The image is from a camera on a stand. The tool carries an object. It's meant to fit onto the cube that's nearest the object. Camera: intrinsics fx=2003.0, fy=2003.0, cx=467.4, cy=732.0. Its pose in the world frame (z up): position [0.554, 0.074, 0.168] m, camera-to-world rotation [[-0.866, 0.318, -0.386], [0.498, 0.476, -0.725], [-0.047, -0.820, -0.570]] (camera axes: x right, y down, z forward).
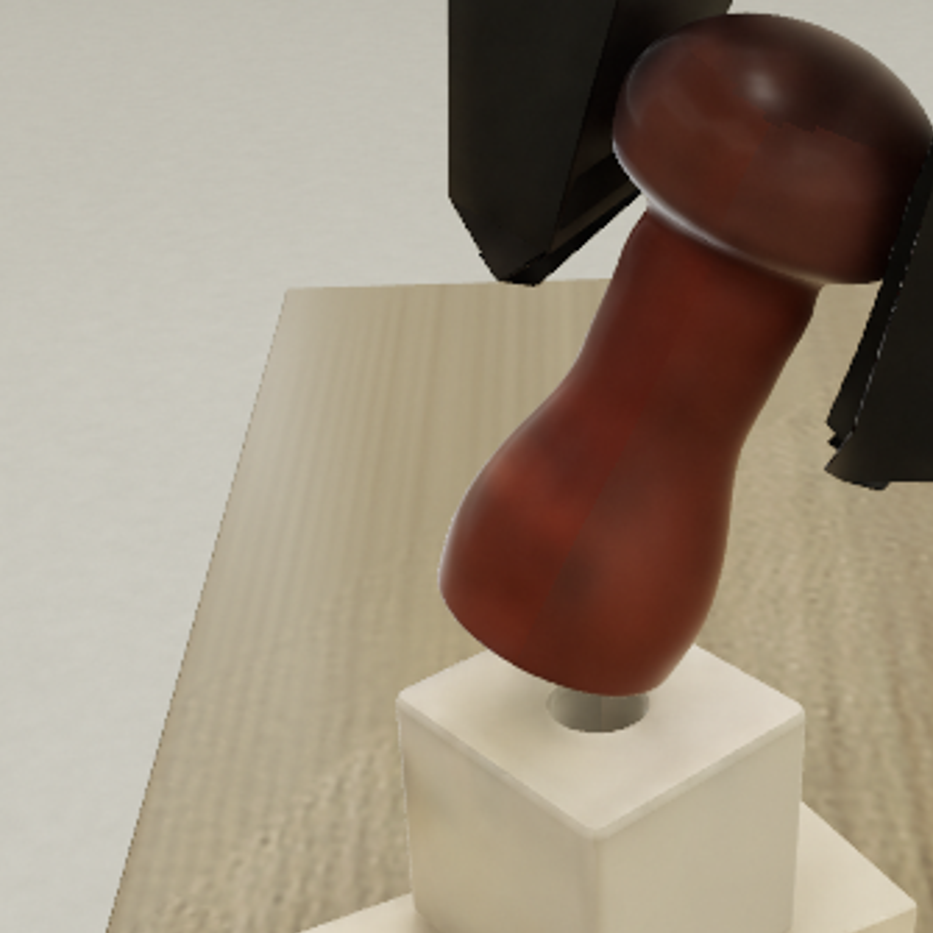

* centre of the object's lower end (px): (553,622)
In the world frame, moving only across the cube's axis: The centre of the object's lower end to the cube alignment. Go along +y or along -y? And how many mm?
0.7 mm -y
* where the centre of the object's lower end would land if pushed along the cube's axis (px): (555,719)
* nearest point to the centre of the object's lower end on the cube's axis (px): (598,602)
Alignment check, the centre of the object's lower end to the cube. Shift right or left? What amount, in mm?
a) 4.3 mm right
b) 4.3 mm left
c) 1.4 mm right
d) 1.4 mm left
a
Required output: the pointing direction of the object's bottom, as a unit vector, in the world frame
[0.37, -0.18, -0.91]
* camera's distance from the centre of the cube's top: 19.6 cm
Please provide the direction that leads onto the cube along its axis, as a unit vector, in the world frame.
[0.00, 0.00, -1.00]
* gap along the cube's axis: 10.9 mm
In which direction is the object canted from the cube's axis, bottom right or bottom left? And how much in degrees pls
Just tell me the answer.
24 degrees left
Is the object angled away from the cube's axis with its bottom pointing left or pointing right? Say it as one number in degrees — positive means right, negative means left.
-24
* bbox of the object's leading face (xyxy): [434, 549, 670, 701]
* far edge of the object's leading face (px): (551,562)
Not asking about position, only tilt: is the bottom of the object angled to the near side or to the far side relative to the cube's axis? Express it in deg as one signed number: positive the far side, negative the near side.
-3
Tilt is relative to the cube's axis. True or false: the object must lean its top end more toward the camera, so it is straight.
True
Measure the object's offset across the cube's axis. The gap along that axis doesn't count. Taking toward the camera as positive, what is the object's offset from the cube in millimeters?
3.5 mm
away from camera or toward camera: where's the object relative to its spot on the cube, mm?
toward camera, 3.5 mm
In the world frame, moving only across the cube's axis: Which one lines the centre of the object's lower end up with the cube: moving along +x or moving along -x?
-x
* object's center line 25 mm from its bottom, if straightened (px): (546,375)
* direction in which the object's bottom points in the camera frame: [-0.37, 0.78, 0.51]
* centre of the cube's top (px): (599,698)
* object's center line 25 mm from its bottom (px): (665,390)
